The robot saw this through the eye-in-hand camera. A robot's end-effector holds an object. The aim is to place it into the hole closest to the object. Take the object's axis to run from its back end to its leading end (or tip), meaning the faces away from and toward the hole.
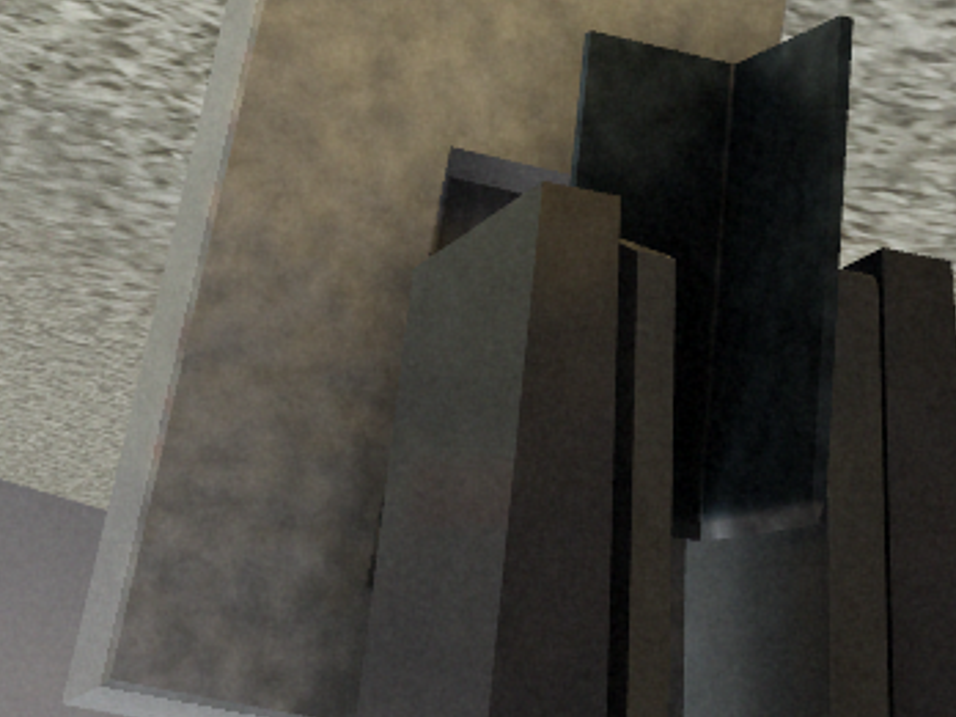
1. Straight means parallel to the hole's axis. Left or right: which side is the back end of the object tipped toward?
Right
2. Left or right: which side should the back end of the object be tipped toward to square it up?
Left
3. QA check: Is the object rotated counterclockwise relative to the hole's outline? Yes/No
Yes
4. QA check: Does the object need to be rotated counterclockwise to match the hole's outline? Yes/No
No
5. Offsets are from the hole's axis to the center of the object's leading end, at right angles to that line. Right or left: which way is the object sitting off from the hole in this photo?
left
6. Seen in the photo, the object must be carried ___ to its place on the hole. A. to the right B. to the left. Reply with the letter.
A
